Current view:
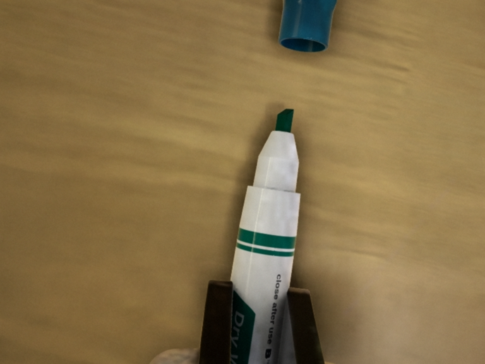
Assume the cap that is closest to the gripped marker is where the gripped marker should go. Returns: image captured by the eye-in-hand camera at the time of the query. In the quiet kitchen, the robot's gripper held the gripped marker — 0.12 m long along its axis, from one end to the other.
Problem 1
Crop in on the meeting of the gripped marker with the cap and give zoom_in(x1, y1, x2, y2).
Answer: zoom_in(170, 20, 380, 230)
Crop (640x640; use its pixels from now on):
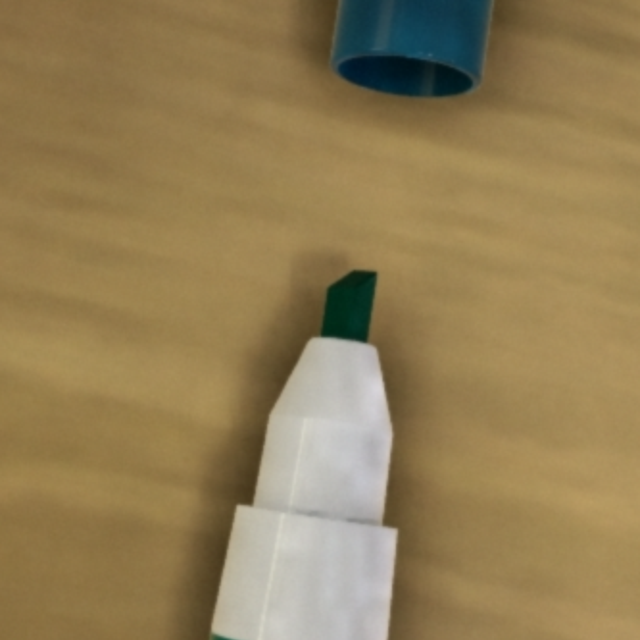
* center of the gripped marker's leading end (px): (359, 267)
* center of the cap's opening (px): (404, 76)
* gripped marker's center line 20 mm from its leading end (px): (328, 471)
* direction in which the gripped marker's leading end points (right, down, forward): [0.15, -0.99, 0.00]
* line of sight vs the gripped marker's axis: 80.7°
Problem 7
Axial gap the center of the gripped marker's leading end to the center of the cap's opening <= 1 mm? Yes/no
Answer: no
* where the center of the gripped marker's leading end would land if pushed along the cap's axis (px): (386, 80)
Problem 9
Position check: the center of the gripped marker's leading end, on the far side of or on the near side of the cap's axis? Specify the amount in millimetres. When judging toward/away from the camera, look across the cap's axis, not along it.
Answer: 2.1 mm to the far side
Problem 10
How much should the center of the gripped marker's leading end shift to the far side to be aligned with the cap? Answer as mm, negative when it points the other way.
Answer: -2.1
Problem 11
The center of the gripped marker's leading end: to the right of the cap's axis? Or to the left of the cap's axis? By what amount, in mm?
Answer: 1.7 mm left
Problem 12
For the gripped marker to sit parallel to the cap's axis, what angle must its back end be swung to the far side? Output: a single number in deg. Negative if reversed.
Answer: +0.7
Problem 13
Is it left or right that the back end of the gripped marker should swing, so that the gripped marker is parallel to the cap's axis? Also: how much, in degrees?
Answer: 0.3° right
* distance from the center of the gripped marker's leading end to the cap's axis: 2.7 mm
